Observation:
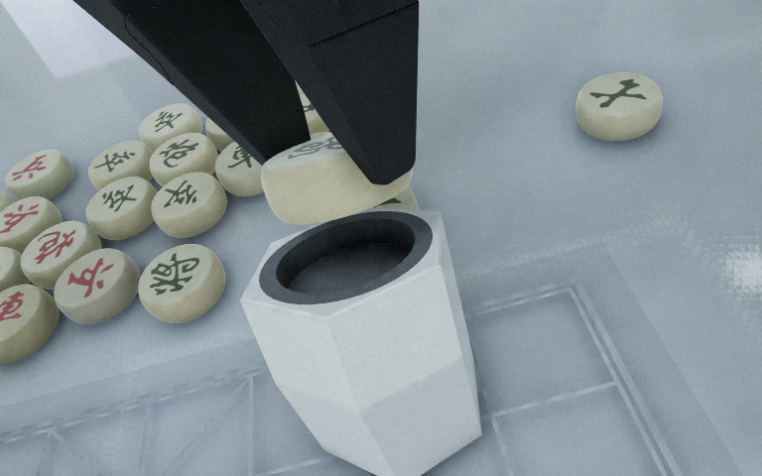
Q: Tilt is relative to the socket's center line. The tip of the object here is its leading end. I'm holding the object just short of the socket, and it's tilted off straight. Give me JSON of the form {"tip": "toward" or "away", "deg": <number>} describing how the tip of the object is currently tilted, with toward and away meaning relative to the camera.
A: {"tip": "toward", "deg": 6.0}

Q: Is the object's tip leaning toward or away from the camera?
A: It's leaning toward the camera.

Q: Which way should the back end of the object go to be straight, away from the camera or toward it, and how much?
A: Toward the camera, 6.0 degrees.

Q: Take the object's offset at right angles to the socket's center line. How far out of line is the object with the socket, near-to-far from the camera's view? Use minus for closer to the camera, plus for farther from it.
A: -3.5 mm

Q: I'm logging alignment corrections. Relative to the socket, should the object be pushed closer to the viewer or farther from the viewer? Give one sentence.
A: It should be pushed farther from the viewer.

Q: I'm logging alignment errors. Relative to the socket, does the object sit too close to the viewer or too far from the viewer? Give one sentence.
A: It sits too close to the viewer.

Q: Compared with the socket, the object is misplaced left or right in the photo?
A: Right
